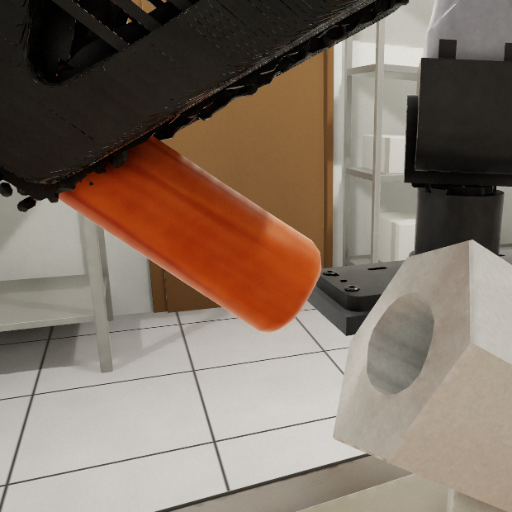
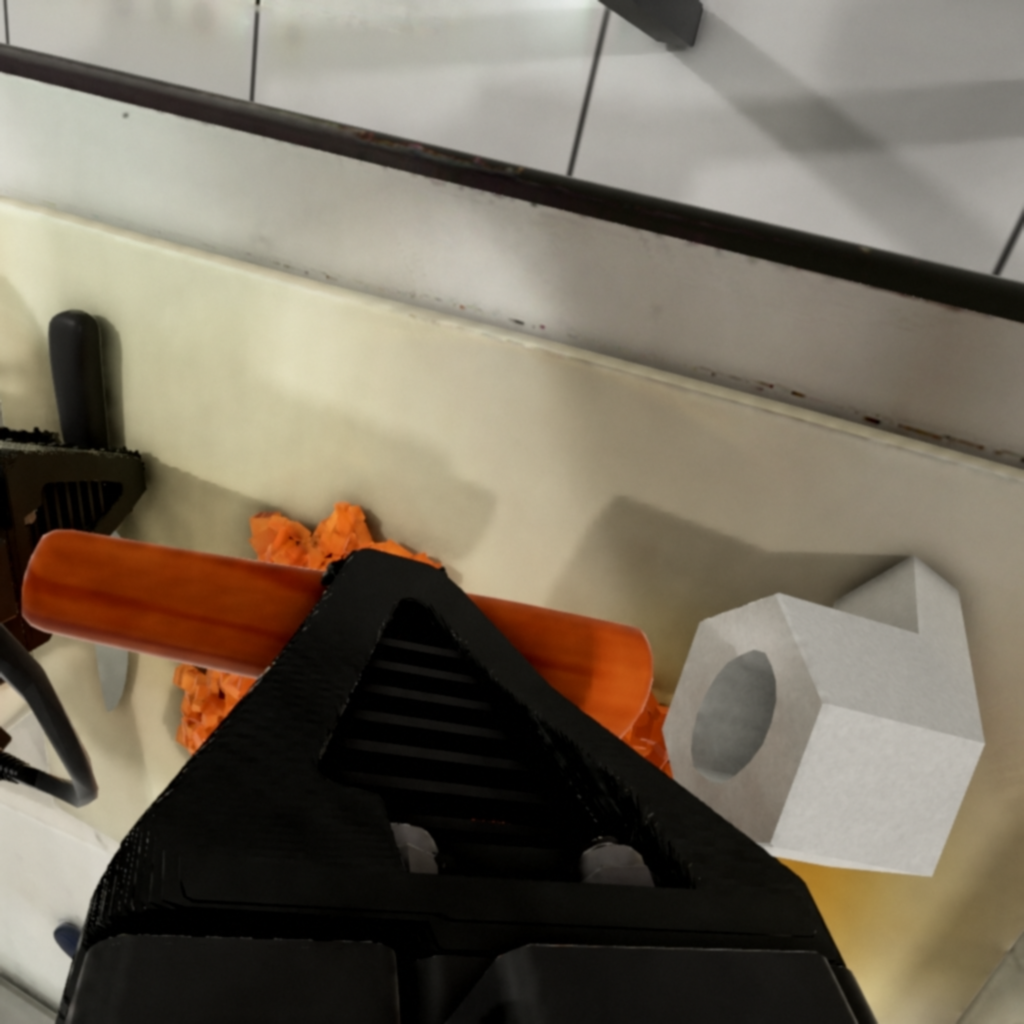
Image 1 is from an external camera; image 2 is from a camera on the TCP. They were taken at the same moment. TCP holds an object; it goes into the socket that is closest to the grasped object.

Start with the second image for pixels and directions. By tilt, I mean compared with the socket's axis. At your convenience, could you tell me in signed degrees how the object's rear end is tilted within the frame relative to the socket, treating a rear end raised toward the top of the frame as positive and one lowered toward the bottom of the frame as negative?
-2°

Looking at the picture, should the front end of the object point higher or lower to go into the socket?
lower

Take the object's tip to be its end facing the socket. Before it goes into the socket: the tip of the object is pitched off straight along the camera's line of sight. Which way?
Away from the lens

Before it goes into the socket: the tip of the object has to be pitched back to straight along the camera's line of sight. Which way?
Toward the lens

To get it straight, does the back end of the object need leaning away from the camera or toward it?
Away from the camera

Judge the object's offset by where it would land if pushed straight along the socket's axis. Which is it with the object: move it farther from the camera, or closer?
Move it closer to the camera, 1 mm.
